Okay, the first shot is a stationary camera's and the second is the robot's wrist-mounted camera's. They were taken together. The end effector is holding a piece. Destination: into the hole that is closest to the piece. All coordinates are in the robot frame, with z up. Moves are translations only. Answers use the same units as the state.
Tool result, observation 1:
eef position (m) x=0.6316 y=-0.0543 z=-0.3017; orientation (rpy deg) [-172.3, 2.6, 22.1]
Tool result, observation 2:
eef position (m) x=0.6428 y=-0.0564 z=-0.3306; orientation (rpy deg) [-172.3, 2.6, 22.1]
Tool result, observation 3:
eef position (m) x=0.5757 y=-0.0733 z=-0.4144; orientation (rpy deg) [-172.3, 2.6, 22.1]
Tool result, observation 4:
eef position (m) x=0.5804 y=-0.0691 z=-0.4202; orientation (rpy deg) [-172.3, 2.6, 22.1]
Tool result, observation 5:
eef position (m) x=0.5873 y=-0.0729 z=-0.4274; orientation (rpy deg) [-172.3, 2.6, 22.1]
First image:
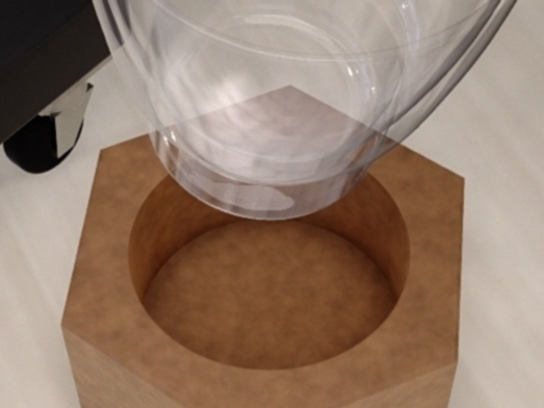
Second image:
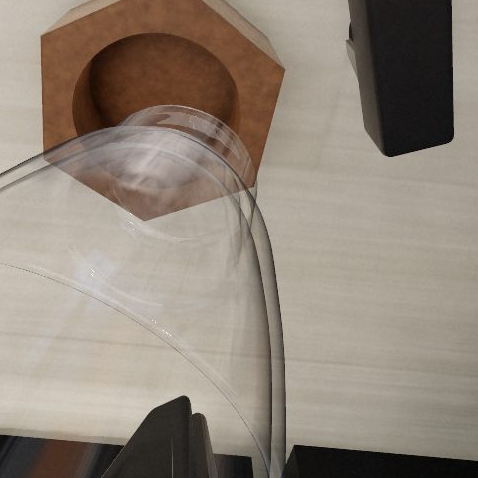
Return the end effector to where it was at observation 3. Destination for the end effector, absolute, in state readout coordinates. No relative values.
x=0.5757 y=-0.0733 z=-0.4144
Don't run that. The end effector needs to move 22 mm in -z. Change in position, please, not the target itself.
x=0.0000 y=0.0000 z=-0.0220
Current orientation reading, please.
[-172.3, 2.6, 22.1]
